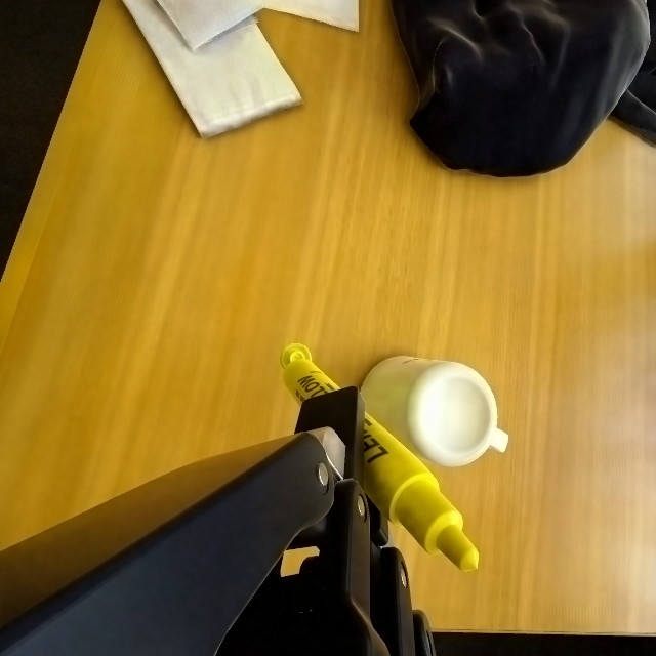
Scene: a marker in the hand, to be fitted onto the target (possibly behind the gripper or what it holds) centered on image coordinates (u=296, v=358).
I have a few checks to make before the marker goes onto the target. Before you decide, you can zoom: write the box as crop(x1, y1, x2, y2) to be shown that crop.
crop(250, 310, 360, 420)
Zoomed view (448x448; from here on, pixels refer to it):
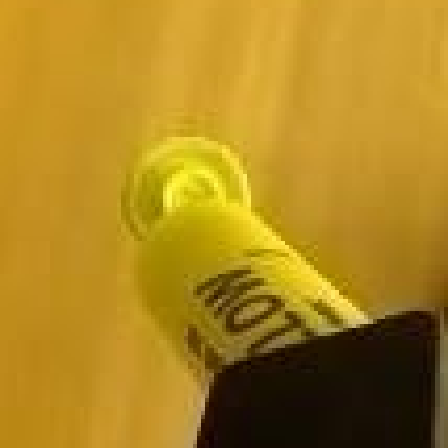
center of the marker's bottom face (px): (198, 265)
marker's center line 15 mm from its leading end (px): (241, 310)
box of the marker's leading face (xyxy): [127, 195, 266, 333]
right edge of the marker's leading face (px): (266, 259)
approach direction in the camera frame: [-0.21, 0.14, 0.97]
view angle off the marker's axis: 28°
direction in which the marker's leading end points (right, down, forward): [-0.40, -0.22, 0.89]
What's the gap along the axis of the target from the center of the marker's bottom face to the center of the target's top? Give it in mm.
Hard to tell when looking along the axis: about 13 to 33 mm. A look from the side would settle it.
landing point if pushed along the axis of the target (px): (177, 265)
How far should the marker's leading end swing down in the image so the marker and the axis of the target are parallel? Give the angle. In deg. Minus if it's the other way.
+20
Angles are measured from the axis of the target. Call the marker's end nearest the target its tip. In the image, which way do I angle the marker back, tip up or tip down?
Tip down
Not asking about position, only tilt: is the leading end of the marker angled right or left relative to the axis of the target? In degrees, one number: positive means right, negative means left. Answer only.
-13
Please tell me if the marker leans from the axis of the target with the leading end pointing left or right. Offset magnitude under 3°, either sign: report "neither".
left
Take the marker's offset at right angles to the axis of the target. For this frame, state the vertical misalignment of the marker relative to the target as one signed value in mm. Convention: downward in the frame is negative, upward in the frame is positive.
-10 mm
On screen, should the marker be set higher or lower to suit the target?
higher
